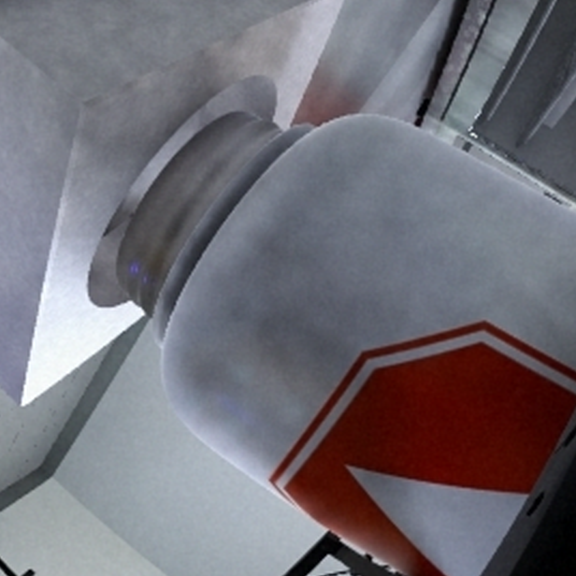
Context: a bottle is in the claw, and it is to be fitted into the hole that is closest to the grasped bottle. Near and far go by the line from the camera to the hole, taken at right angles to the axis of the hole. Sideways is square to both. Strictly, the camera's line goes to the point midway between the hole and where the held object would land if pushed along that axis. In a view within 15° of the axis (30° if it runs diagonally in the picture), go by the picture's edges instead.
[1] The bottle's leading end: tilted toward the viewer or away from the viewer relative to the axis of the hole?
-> Away

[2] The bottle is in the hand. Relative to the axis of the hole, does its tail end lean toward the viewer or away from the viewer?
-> Toward

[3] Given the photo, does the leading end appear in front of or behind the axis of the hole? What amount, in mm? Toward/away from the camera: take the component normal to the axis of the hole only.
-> In front, 7 mm

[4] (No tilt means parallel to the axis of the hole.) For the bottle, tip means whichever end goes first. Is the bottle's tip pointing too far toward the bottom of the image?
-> Yes

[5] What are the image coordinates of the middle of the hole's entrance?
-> (190, 197)

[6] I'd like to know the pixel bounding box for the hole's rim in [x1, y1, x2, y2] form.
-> [87, 75, 276, 307]

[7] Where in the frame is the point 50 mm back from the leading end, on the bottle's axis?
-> (354, 312)

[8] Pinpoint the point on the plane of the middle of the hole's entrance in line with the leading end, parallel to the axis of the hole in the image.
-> (180, 197)
